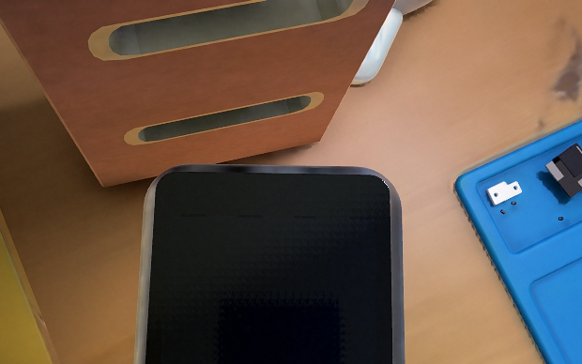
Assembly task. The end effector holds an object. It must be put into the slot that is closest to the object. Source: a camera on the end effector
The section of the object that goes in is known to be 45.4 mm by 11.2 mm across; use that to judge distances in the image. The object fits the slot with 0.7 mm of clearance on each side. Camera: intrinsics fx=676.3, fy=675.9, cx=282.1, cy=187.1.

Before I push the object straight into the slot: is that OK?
No. Tilt the object's rear end 15° to the right, pivoting on its leading end. Turn it 6° clockwise, as seen from its rear end. Then slide it straight in.
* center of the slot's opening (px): [234, 22]
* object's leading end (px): [273, 166]
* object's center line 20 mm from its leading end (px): [271, 278]
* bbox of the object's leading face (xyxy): [166, 159, 380, 173]
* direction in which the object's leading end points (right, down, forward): [0.02, -0.98, 0.21]
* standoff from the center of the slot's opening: 29 mm
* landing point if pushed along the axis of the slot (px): [236, 23]
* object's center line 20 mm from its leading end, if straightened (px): [301, 275]
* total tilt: 15°
